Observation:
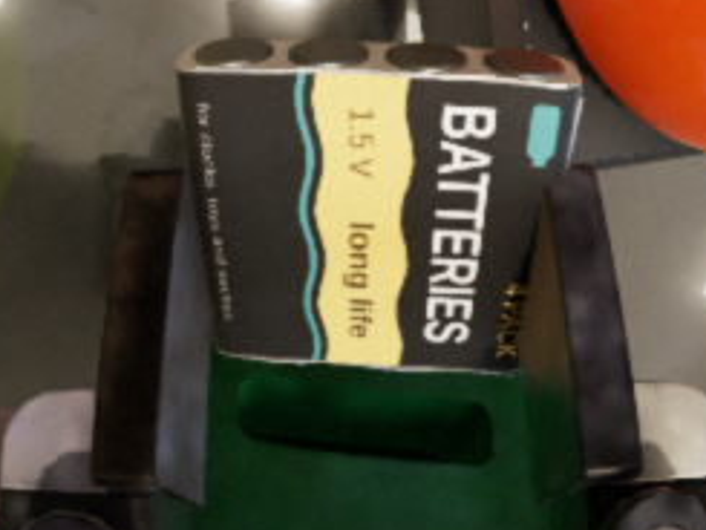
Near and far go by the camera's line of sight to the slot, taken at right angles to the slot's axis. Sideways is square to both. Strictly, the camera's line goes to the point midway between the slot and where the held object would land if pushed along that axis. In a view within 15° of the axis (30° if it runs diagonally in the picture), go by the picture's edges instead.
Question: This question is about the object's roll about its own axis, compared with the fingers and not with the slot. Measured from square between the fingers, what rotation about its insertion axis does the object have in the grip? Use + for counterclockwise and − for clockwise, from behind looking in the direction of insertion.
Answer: -5°

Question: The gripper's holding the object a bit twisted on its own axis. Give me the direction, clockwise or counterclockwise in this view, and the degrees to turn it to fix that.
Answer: Counterclockwise, 5°

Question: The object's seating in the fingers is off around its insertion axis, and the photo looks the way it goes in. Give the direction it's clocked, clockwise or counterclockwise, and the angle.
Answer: clockwise, 5°

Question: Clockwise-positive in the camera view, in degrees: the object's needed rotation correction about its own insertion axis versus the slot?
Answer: -6°

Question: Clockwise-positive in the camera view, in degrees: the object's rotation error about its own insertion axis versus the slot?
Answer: 6°

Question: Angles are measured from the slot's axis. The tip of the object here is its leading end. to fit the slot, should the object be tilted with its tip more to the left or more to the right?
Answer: left

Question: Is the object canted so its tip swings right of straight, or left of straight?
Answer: Right

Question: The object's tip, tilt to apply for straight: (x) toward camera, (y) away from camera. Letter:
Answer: y

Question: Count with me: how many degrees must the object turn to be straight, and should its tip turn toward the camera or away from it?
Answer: 9 degrees, away from the camera.

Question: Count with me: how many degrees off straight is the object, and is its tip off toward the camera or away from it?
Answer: 9 degrees, toward the camera.

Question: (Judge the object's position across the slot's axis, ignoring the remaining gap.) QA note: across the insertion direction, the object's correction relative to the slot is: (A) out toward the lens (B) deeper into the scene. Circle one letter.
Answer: B

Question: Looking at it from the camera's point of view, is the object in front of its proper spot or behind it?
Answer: front

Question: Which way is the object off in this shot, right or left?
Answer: It's off to the left.

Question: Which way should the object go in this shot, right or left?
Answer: It should go right.
